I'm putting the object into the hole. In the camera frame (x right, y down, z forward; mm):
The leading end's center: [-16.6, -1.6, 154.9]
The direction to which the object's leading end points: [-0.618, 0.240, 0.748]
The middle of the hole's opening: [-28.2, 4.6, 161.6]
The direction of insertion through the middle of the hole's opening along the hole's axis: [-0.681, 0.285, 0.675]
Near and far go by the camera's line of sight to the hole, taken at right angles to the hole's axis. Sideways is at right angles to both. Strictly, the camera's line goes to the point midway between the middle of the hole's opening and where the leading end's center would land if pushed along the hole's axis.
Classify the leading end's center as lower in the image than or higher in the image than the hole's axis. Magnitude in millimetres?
higher, 1 mm
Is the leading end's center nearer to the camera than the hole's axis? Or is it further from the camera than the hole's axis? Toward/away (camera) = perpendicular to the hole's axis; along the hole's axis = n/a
further
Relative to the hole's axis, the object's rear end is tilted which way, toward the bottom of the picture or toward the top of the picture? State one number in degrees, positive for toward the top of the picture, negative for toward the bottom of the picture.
-1
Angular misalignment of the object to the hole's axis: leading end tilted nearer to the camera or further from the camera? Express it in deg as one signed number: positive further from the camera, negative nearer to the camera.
6
